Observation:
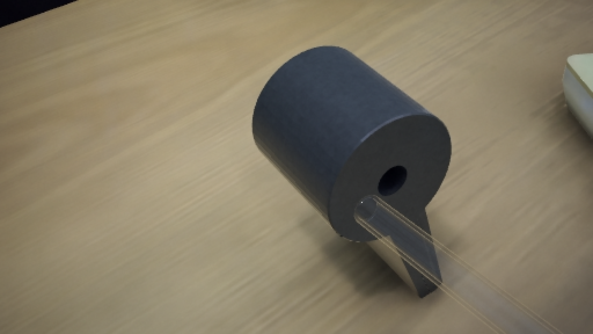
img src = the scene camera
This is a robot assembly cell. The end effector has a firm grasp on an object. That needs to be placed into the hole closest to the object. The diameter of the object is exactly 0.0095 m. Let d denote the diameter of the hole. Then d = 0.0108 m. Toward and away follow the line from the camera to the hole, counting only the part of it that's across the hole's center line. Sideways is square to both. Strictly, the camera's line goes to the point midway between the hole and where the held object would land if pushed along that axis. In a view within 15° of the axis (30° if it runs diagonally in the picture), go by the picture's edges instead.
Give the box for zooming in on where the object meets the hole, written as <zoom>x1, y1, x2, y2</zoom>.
<zoom>300, 130, 480, 310</zoom>
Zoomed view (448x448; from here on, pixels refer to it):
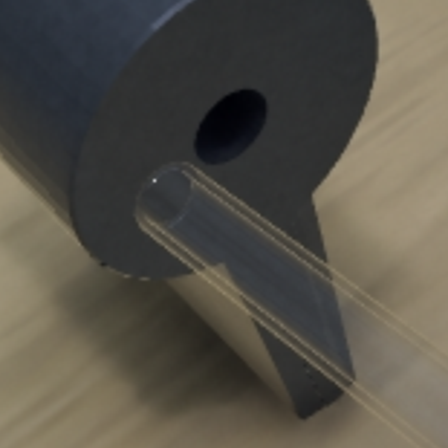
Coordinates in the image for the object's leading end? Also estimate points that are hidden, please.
(165, 196)
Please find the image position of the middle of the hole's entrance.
(231, 127)
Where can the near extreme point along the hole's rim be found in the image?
(211, 107)
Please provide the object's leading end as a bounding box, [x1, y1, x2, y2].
[133, 160, 197, 231]
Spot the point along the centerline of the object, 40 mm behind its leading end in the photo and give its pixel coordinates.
(401, 376)
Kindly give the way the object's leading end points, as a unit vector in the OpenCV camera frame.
[-0.55, -0.43, 0.72]
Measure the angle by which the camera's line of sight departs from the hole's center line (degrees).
53 deg
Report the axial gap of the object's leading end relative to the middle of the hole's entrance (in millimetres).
2.4 mm
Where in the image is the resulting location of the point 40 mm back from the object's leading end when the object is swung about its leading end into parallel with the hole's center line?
(386, 411)
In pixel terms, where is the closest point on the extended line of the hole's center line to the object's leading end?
(243, 137)
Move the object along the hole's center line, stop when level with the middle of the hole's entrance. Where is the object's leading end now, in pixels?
(154, 184)
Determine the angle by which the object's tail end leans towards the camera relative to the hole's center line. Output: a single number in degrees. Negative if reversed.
3
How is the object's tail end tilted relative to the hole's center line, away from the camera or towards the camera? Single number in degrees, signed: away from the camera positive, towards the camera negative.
-3
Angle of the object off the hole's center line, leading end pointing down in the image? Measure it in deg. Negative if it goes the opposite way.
5
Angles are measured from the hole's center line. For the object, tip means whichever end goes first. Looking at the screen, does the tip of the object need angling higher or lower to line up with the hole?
Higher
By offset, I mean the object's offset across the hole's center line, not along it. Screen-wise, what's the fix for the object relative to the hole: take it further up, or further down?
Take it further up on the screen.
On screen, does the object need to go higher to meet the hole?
Yes
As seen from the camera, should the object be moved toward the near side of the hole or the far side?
far
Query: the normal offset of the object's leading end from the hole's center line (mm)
11.8 mm
